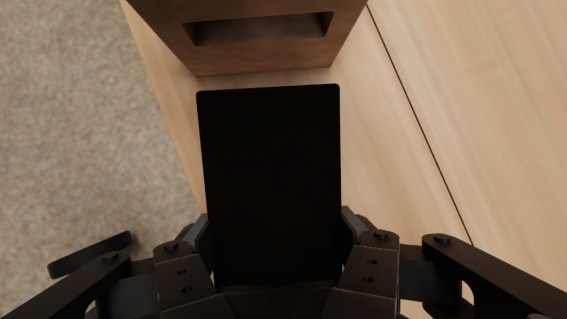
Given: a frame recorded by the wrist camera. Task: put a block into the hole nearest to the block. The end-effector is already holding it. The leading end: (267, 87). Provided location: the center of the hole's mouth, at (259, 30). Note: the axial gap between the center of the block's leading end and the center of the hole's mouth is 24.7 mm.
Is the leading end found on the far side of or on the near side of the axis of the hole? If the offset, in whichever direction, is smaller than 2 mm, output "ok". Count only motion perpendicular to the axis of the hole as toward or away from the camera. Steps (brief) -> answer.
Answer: Leading end at (267, 87), hole at (259, 30)
Gap along the axis ≈ 24.7 mm
Pushed straight in, it lands at (263, 35)
Its miss has a component of 4.8 px to the far side
Scale that way ≈ 1.02 px/mm
Offset = 4.8 / 1.02 = 4.7 mm
=> far side

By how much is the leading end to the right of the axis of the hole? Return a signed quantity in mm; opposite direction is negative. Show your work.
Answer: Leading end at (267, 87), hole at (259, 30)
Gap along the axis ≈ 24.7 mm
Pushed straight in, it lands at (263, 35)
Its miss has a component of 4.1 px right
Scale that way ≈ 2.2 px/mm
Offset = 4.1 / 2.2 = 1.9 mm
=> +1.9

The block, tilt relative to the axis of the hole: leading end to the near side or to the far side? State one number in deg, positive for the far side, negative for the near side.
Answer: -14

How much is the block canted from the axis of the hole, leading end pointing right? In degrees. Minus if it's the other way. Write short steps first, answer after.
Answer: Leading end at (267, 87)
50 mm back along its center line: (273, 192)
If it were straight, that would be at (276, 198)
The difference has a component of 2.1 px left
At about 2.15 px/mm, that's 2.1 / 2.15 = 1.0 mm
Its back end leans asin(1.0 / 50) = 1° that way, so its leading end points right
=> +1
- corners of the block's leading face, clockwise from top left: (194, 90), (340, 82), (329, 85), (205, 91)
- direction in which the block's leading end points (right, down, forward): [-0.05, -0.98, -0.17]
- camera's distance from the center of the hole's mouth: 13.9 cm
